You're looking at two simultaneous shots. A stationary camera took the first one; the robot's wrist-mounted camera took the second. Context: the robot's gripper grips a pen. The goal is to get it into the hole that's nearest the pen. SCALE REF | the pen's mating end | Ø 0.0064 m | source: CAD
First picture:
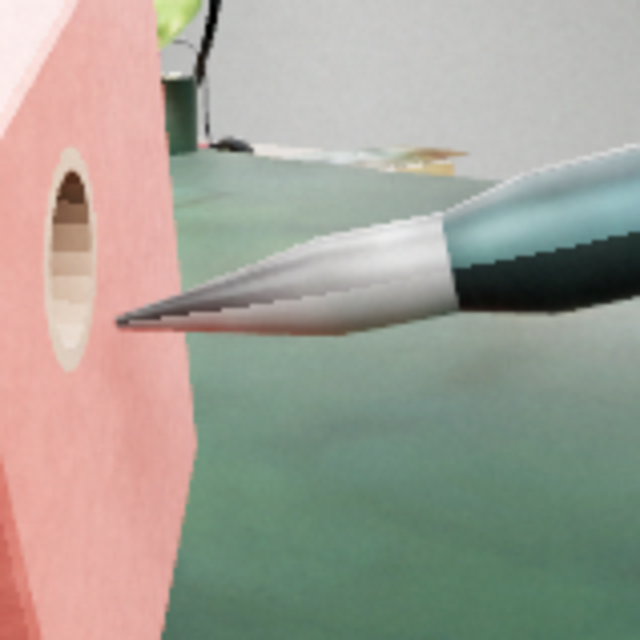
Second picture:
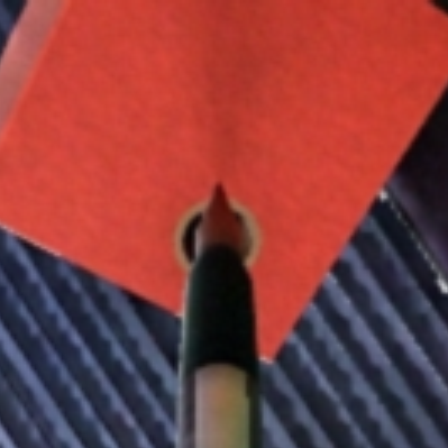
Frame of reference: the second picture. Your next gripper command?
Tilt the pen's back end 9° to the right and 7° toward the viewer, pivoting on its leading end. Shift the pen 3 mm to the left and 9 mm away from the viewer. Then guide it straight in.
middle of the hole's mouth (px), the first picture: (72, 258)
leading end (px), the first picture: (116, 322)
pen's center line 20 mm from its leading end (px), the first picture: (413, 271)
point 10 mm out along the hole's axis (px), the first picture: (235, 261)
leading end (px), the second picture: (218, 185)
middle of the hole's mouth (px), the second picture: (217, 241)
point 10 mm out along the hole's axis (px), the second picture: (225, 266)
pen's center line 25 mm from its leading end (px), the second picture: (219, 274)
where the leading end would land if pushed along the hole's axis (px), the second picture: (218, 182)
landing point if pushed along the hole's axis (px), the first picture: (100, 322)

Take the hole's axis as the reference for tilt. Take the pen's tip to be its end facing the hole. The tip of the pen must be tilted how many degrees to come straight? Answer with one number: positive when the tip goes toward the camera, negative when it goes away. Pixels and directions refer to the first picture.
+5°
